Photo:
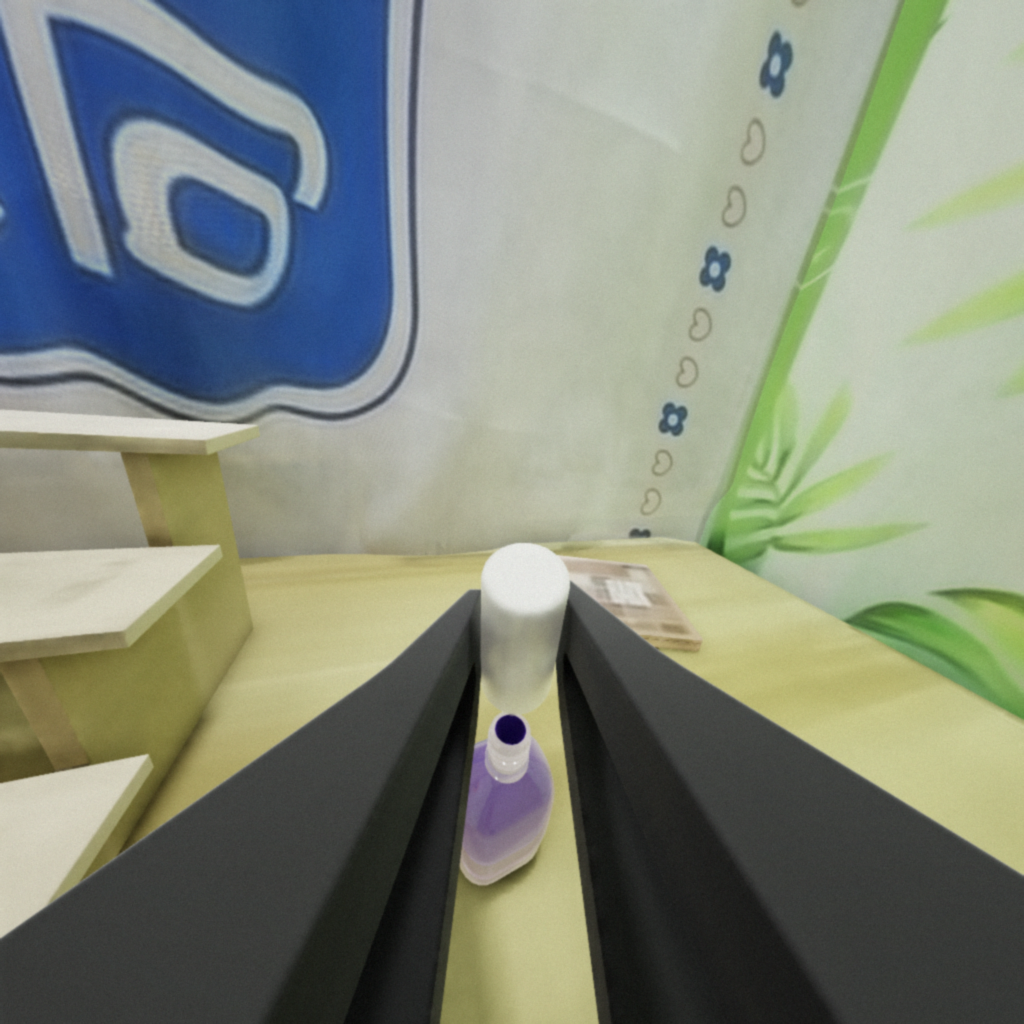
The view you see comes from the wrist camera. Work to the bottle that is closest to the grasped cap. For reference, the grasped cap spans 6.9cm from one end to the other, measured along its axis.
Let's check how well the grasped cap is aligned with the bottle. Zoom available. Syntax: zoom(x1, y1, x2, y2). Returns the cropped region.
zoom(410, 590, 610, 790)
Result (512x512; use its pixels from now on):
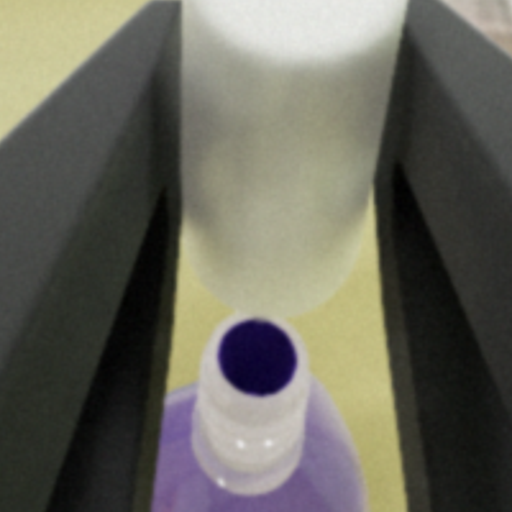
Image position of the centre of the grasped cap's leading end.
(262, 307)
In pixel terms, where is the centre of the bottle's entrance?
(257, 355)
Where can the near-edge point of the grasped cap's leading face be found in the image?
(259, 326)
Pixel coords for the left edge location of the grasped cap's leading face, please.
(245, 304)
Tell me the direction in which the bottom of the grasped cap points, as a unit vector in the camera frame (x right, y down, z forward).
[-0.03, 0.73, 0.68]
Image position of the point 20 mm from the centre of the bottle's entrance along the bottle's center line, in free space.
(275, 223)
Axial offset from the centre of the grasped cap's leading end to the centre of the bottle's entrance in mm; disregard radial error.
4 mm
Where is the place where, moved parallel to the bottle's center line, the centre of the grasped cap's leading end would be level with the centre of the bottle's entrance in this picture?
(259, 329)
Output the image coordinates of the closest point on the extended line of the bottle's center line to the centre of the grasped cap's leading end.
(260, 332)
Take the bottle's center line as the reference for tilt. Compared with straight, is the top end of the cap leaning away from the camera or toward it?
Toward
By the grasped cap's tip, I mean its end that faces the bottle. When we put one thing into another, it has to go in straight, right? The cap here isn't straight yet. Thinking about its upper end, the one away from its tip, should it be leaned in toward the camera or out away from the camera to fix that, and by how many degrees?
Out away from the camera, 23.7 degrees.
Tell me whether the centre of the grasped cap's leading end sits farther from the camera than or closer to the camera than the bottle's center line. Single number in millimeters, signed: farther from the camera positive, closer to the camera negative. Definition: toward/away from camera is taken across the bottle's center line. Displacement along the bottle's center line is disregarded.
+3
